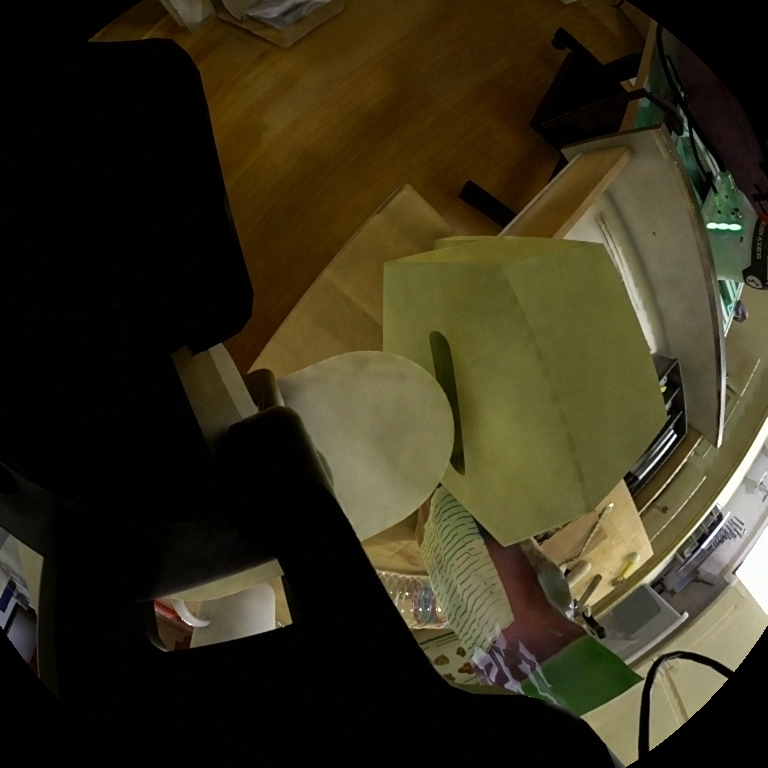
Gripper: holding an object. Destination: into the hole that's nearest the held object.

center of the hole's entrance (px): [450, 412]
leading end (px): [449, 412]
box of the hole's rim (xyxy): [429, 331, 465, 475]
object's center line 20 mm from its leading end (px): [383, 446]
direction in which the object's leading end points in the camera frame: [0.88, -0.39, 0.29]
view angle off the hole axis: 65.0°
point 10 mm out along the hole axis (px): [422, 426]
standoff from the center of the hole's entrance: 5.2 mm
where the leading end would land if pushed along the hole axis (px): [464, 404]
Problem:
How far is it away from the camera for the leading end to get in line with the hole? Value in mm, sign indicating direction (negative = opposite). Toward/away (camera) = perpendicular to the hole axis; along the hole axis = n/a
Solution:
10.7
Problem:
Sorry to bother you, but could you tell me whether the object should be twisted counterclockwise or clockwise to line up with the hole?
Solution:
Clockwise
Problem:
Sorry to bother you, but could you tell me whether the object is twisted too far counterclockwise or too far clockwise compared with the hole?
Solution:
Counterclockwise
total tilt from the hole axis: 1.2°
